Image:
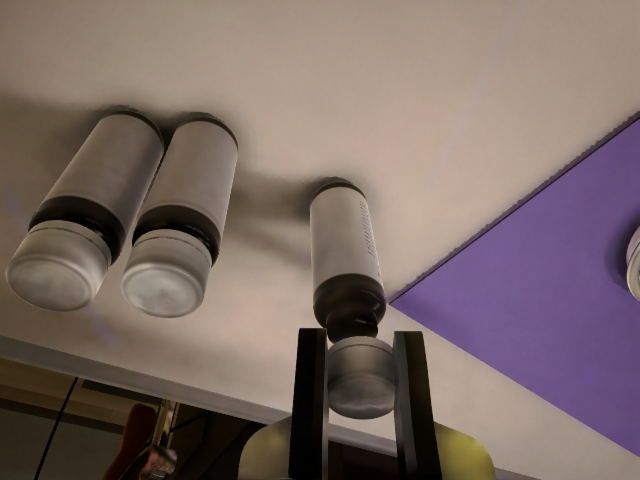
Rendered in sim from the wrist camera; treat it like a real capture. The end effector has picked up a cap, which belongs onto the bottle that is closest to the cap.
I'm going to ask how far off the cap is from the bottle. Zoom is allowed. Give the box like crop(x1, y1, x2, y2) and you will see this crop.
crop(270, 260, 430, 420)
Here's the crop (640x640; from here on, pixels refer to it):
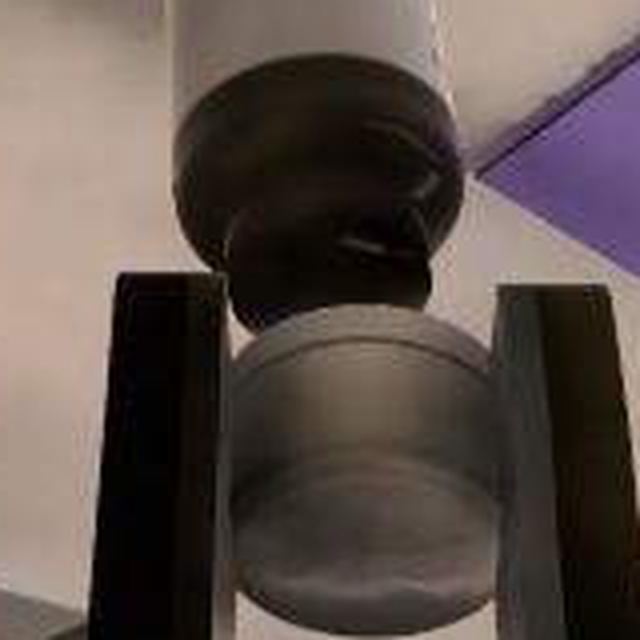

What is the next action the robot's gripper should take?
Tilt the cap's rear end 4° right and 5° to the far side, pivoting on its leading end. Shift the cap 1.6 mm left and 0.7 mm to the near side. Then push it straight on.

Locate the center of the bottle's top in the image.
[330, 290]

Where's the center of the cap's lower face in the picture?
[364, 399]

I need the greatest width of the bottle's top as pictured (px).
205

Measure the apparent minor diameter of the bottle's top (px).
128

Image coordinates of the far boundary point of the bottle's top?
[338, 352]

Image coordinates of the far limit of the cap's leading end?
[373, 489]

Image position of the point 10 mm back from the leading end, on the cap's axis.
[367, 513]

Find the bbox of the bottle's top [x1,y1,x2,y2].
[228, 223, 432, 352]

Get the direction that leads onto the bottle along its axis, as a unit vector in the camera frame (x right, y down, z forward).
[-0.04, -0.65, 0.76]

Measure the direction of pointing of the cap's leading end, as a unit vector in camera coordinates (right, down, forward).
[0.05, -0.59, 0.81]

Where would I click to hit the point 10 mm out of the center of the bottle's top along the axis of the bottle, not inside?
[342, 398]

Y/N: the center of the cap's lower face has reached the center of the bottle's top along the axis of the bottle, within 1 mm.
no

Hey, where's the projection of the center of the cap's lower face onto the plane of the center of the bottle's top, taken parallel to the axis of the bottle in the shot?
[351, 293]
